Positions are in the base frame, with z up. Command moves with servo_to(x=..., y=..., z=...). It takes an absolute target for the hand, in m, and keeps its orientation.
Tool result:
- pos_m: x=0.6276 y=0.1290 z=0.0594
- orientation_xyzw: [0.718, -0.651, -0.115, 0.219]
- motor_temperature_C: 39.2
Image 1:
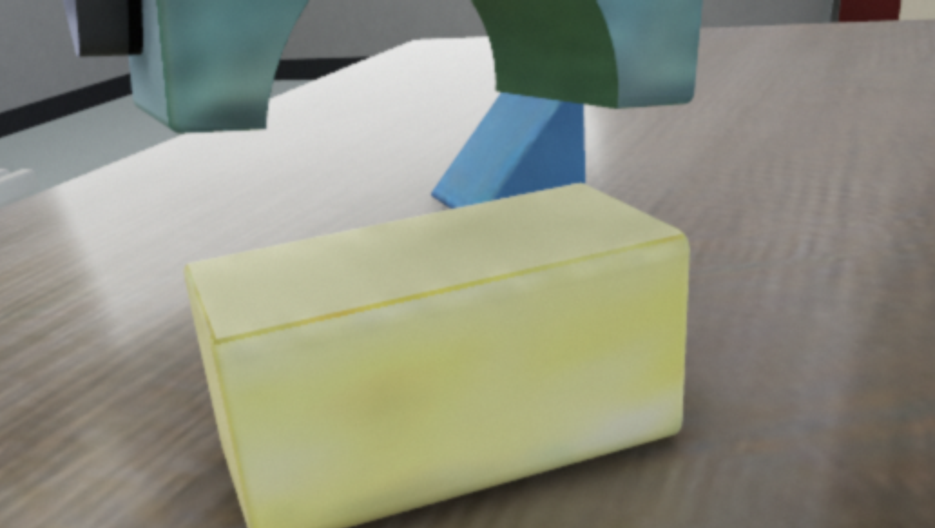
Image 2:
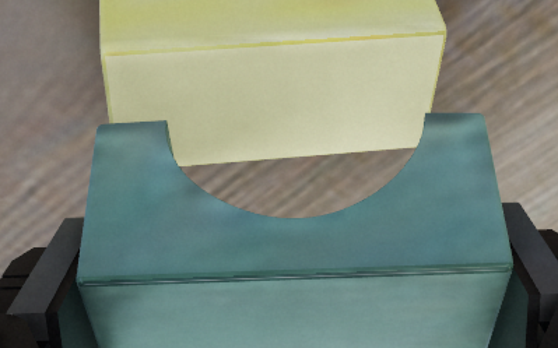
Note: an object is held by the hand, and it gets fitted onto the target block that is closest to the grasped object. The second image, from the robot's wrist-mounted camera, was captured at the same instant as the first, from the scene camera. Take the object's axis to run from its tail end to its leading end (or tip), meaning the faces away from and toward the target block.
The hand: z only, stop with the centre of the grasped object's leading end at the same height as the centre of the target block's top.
servo_to(x=0.6276, y=0.1290, z=0.0419)
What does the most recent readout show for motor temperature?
39.2 C
